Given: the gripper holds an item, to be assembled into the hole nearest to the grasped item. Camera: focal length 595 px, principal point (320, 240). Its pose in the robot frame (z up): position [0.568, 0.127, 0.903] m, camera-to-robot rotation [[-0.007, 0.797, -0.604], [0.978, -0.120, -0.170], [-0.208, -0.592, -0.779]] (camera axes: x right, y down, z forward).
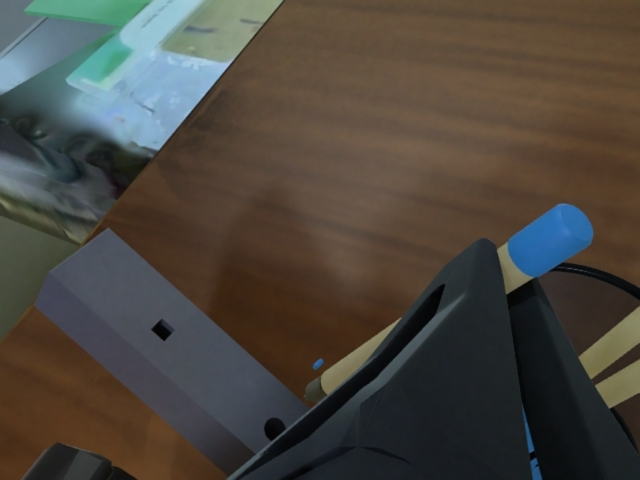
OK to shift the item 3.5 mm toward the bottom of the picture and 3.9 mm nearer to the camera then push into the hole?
No. Tilt the item's rear end 6° further from the camera, pivoting on its leading end. Then make that move, and push it straight in.
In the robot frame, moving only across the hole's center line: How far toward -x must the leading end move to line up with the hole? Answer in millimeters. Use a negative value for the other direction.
-5.2
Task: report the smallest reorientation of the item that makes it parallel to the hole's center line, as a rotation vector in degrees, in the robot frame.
[-4, -2, 2]
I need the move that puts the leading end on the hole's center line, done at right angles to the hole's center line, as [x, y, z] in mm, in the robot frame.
[5.2, -0.6, 0.6]
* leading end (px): (304, 398)
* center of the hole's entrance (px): (275, 429)
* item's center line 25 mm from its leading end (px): (340, 374)
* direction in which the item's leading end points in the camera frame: [-0.45, 0.49, 0.75]
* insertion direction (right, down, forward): [-0.52, 0.51, 0.68]
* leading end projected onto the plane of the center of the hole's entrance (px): (278, 415)
